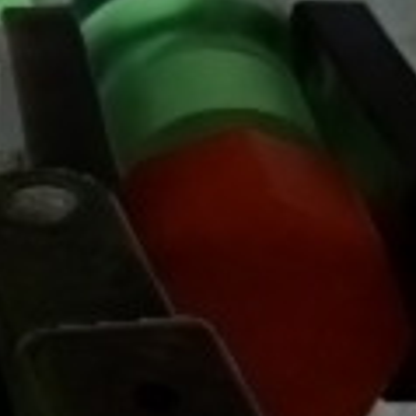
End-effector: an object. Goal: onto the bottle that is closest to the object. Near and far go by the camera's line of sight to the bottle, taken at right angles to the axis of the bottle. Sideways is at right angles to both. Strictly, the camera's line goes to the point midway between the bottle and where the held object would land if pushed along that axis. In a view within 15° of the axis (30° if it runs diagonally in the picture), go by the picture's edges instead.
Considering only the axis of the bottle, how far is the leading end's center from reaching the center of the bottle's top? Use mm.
10.1 mm
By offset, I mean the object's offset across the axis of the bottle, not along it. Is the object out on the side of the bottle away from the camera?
No
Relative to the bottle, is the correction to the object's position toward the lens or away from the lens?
Away from the lens
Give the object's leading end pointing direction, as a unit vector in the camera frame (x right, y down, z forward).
[-0.01, -0.40, 0.92]
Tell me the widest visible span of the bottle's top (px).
241
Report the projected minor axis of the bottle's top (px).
205
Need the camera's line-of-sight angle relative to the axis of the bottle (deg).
33
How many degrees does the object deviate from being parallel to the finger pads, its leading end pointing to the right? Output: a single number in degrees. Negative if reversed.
0
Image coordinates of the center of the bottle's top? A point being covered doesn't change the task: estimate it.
(222, 213)
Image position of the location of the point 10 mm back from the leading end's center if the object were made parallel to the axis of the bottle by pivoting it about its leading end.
(256, 322)
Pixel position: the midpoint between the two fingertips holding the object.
(173, 92)
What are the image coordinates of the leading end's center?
(230, 255)
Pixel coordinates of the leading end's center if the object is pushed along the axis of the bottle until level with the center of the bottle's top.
(208, 195)
